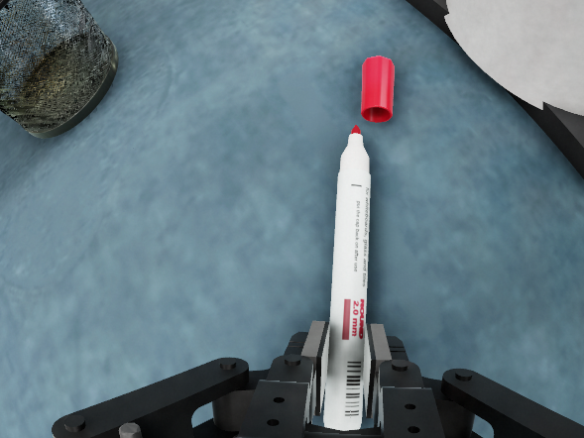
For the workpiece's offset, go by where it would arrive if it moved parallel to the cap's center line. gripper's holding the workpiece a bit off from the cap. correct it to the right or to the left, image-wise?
to the right

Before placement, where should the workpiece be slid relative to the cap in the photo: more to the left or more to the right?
It should be slid more to the right.

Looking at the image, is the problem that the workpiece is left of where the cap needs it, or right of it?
It's left of it.

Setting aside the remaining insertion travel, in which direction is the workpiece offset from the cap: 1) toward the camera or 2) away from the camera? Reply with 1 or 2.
1

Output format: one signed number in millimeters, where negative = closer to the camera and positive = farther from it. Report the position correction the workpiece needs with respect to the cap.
2.2
